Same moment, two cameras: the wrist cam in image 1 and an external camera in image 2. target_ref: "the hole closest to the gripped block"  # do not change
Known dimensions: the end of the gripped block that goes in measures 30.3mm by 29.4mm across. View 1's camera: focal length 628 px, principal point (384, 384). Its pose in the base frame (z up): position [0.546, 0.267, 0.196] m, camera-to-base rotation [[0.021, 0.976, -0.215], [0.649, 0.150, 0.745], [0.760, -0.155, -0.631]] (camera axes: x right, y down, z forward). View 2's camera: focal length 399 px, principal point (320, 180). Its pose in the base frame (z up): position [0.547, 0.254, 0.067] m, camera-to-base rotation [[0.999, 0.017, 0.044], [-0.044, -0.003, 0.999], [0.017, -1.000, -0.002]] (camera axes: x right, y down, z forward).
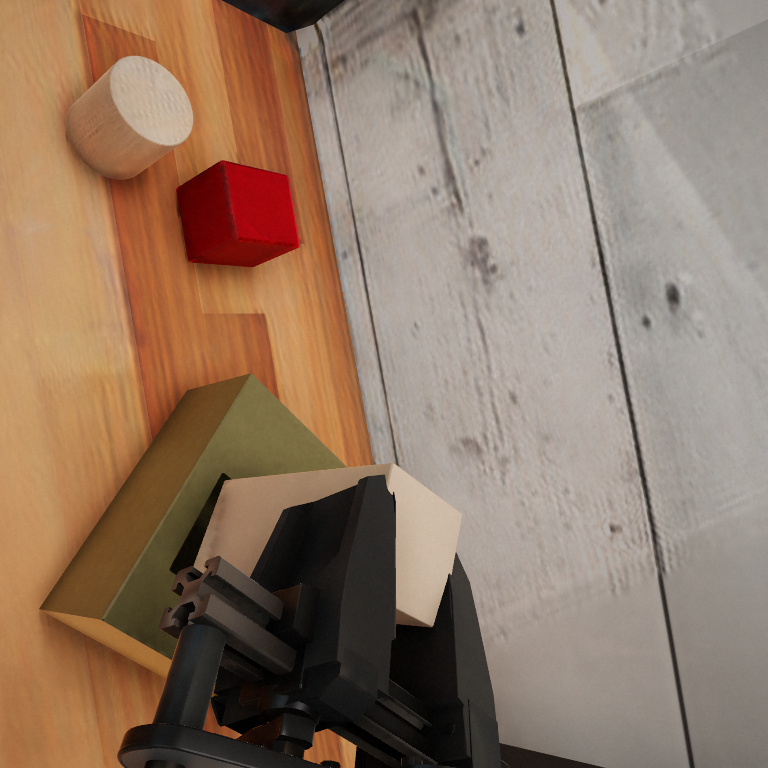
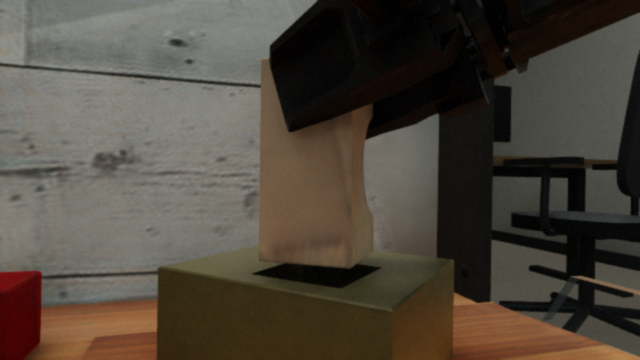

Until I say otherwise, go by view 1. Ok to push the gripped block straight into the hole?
Not yet. Twist the gripped block 9° clockwise, as seen from its back end. Then slide it straight in.

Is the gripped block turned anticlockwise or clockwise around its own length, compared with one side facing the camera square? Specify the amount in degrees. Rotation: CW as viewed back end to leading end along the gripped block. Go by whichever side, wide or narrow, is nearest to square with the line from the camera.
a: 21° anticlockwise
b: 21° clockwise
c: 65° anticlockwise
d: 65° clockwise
b

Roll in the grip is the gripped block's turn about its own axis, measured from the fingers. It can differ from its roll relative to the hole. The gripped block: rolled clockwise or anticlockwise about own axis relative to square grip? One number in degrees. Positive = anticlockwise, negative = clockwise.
9

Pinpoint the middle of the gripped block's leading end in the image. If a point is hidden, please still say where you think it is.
(245, 547)

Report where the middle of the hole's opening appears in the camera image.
(235, 547)

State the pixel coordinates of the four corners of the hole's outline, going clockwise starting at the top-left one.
(222, 471), (292, 529), (248, 623), (167, 569)

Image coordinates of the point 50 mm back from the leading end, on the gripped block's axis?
(373, 548)

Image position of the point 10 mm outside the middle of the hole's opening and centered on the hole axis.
(256, 547)

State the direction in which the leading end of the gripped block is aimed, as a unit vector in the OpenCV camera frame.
[-0.76, 0.16, 0.63]

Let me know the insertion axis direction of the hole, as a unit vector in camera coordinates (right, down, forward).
[-0.76, 0.16, 0.63]

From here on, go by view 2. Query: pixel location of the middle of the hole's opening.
(319, 270)

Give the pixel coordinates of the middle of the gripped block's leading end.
(320, 256)

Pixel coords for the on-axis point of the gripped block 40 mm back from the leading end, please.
(321, 134)

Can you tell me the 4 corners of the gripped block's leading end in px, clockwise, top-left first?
(258, 261), (297, 246), (374, 251), (350, 270)

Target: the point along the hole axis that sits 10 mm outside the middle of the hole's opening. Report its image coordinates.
(319, 240)

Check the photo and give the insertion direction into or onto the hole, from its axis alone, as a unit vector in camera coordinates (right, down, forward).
[-0.02, 1.00, 0.00]

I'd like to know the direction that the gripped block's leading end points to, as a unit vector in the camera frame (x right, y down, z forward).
[-0.01, 1.00, 0.00]

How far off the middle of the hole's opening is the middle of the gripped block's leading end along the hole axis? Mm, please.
4.6 mm

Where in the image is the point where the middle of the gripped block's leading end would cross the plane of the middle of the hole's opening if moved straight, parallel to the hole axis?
(319, 270)

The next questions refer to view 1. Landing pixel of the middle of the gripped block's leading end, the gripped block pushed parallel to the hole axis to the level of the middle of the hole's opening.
(235, 547)

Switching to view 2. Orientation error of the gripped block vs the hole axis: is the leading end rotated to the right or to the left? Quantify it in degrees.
0°
